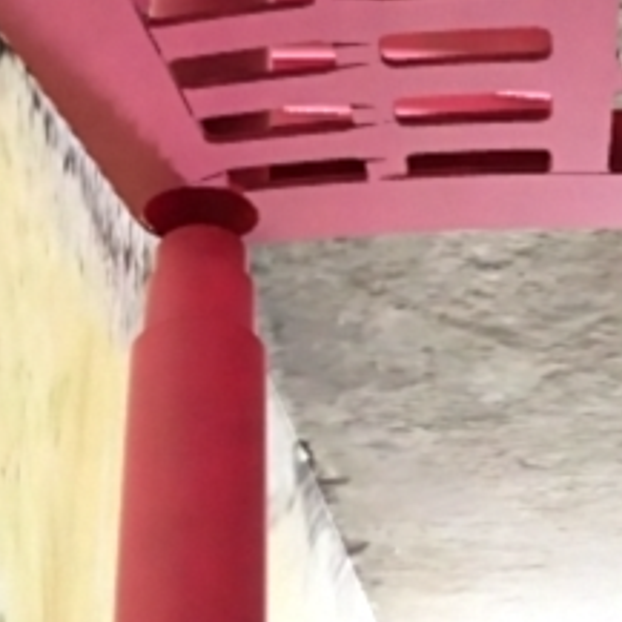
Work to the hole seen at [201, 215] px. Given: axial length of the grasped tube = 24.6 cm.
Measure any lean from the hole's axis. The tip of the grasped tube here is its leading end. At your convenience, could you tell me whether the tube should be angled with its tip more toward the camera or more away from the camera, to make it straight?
Toward
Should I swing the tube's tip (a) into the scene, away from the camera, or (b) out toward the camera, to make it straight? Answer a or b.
b
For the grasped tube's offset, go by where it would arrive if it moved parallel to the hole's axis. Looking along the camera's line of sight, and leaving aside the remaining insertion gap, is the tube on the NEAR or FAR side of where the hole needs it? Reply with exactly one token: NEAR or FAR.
FAR
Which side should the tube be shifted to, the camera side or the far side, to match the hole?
The camera side, 11.0 mm.
